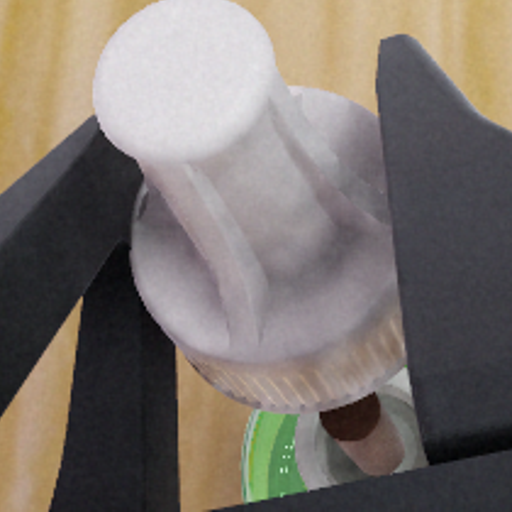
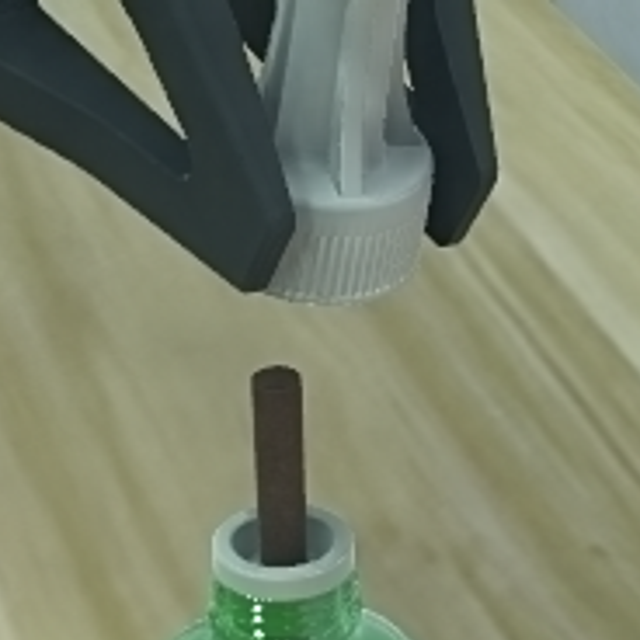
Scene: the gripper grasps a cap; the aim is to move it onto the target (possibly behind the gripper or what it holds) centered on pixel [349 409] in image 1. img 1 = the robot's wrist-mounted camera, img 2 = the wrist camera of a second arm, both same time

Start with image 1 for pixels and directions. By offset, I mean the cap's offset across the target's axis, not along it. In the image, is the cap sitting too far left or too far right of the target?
Left

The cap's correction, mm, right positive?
1.4 mm

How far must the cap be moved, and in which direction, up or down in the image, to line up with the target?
10.0 mm down

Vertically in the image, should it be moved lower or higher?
Lower

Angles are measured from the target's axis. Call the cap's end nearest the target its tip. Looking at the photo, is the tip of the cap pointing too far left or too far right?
It's pointing too far right.

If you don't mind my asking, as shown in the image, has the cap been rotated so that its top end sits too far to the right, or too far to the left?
Its top end sits 6° too far to the left.

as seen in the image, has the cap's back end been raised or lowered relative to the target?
it's been raised.

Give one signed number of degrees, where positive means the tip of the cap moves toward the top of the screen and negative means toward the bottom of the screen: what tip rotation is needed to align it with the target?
9
